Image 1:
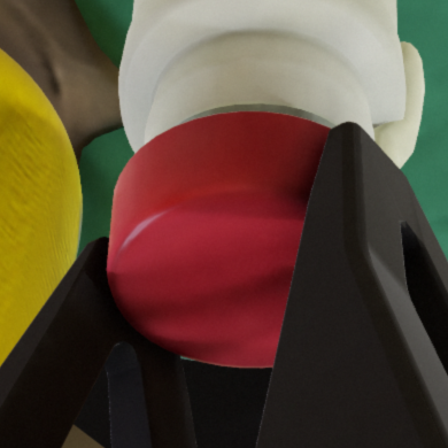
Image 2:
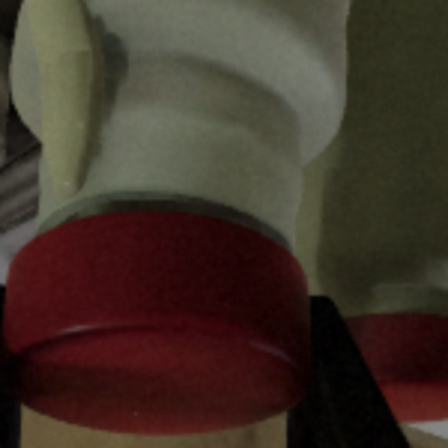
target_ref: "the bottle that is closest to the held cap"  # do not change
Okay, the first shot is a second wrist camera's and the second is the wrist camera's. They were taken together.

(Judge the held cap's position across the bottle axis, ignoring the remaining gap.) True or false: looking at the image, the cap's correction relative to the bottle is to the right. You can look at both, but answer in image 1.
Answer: True
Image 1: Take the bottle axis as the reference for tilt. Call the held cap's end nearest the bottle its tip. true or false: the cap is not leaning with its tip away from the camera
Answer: true
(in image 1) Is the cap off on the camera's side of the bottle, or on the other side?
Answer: the camera's side
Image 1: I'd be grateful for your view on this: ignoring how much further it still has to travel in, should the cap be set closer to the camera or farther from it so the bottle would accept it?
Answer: farther
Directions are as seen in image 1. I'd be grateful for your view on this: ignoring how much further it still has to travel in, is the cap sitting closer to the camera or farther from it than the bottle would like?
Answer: closer
